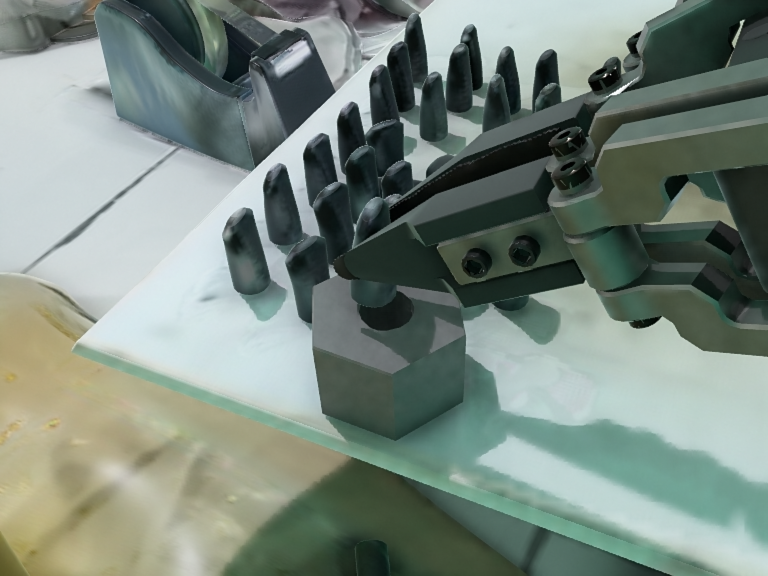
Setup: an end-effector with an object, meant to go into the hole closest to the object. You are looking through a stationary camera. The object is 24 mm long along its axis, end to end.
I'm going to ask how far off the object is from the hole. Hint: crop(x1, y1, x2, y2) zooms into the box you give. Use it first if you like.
crop(310, 200, 520, 410)
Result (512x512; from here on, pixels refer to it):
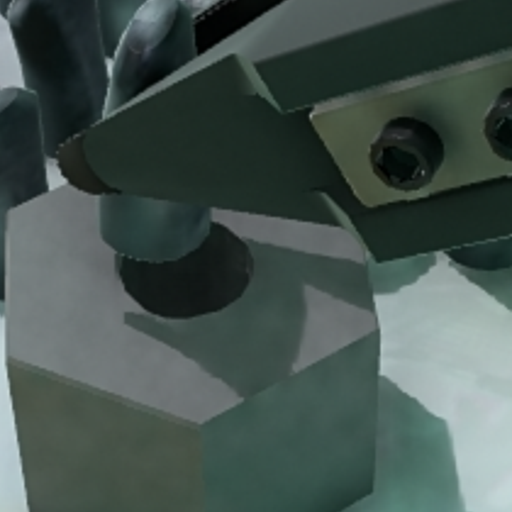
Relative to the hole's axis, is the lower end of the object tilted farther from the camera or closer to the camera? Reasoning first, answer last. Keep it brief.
If it were straight, the object would be seen about 46° from end-on
It's seen about 48° from end-on
Its back end leans 48 - 46 = 2° farther from the camera, so its lower end points closer to the camera
Answer: closer
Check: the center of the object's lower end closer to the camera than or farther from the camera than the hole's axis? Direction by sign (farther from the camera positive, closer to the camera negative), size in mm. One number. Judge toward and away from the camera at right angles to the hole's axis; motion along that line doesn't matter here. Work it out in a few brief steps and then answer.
Lower end at (154, 226), hole at (186, 267)
Gap along the axis ≈ 2.7 mm
Pushed straight in, it lands at (155, 246)
Its miss has a component of 22.8 px farther from the camera
Scale that way ≈ 7.14 px/mm
Offset = 22.8 / 7.14 = 3.2 mm
Answer: 3.2
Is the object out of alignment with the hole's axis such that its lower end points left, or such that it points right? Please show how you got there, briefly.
Lower end at (154, 226)
20 mm back along its center line: (153, 63)
If it were straight, that would be at (143, 67)
The difference has a component of 10.8 px right
At about 10.98 px/mm, that's 10.8 / 10.98 = 1.0 mm
Its back end leans asin(1.0 / 20) = 3° that way, so its lower end points left
Answer: left
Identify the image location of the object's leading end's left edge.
(97, 228)
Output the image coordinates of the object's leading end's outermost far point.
(152, 189)
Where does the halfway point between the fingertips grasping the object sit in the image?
(95, 132)
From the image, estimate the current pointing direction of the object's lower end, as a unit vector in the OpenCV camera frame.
[-0.01, 0.75, 0.66]
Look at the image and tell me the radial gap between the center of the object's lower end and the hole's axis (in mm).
4.3 mm
